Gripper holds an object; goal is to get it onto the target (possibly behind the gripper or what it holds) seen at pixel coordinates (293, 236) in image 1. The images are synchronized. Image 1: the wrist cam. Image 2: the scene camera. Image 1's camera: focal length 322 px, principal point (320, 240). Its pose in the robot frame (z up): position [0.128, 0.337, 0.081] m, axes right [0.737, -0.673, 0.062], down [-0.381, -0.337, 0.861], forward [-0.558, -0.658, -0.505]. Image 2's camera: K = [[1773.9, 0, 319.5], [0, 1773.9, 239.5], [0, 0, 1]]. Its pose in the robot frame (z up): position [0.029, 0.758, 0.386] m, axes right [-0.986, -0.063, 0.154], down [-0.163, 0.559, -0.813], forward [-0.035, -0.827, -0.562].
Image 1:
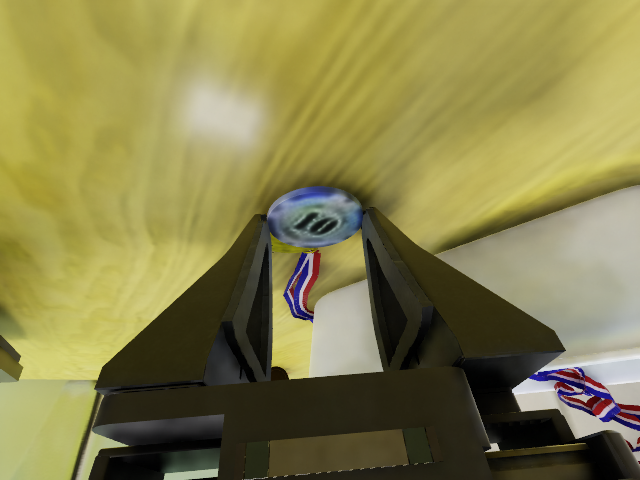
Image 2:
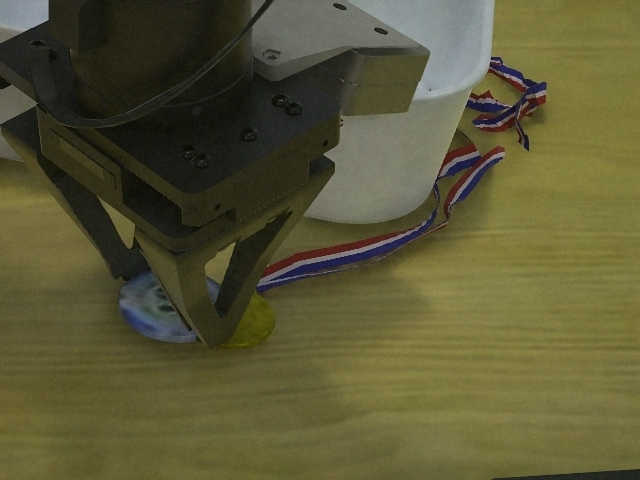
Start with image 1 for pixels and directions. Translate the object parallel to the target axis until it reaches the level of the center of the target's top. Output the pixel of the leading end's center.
(315, 214)
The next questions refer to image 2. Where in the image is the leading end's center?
(174, 308)
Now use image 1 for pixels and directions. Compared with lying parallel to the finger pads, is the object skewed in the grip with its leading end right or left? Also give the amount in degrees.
Can't tell exactly from this view: somewhere between 6° left and 24° right. A closer look or another angle would help.
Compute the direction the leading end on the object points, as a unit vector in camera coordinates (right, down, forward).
[-0.08, -0.85, 0.52]
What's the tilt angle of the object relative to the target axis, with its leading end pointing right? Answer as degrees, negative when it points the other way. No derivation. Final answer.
-1
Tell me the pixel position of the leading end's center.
(315, 217)
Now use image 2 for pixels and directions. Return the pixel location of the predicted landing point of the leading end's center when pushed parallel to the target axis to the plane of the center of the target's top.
(174, 311)
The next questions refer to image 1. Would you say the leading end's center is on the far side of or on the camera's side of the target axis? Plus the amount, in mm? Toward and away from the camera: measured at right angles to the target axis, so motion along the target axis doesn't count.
Camera's side, 17 mm
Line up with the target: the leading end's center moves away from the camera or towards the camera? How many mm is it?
Away, 17 mm
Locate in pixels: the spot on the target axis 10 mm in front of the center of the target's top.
(294, 255)
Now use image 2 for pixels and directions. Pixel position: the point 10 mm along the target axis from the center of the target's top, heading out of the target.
(230, 288)
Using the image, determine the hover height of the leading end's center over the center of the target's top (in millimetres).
1 mm
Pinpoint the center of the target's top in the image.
(227, 310)
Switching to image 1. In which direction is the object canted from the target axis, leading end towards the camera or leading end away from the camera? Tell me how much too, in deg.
Away, 1°
